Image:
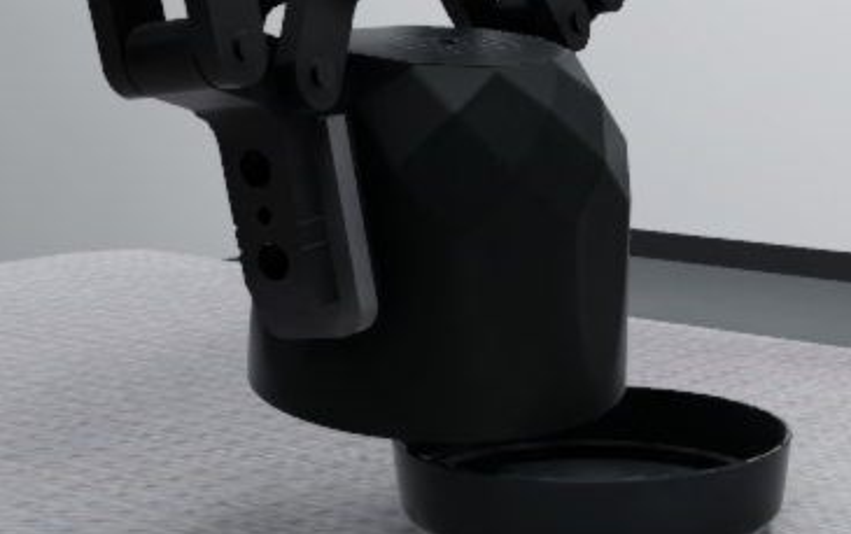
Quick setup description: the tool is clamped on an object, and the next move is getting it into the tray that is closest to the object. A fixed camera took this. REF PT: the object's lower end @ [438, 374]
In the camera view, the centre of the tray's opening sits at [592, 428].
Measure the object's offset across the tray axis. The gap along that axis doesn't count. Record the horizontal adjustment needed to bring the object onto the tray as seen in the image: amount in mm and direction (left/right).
30.5 mm right
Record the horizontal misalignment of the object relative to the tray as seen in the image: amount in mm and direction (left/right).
30.5 mm left
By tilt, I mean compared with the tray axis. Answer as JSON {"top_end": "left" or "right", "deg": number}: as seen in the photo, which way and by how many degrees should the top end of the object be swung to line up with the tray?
{"top_end": "left", "deg": 3}
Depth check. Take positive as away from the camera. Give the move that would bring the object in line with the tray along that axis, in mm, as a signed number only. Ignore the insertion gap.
+4.0
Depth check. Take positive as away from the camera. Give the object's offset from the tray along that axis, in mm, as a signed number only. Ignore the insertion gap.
-4.0
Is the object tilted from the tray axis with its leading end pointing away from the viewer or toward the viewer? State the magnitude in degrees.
Away, 7 degrees
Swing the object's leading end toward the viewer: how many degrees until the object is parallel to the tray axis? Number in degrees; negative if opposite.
7
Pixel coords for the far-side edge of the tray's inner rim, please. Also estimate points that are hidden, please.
[584, 387]
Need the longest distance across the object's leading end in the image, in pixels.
378 px
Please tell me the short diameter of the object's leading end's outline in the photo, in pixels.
124 px
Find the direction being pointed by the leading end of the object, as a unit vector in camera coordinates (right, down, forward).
[-0.07, 0.94, 0.33]
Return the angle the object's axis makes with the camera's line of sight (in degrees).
71 degrees
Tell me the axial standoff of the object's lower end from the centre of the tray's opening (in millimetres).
12.2 mm
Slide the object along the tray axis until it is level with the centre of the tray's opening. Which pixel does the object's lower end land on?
[439, 434]
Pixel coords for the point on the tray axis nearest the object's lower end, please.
[592, 369]
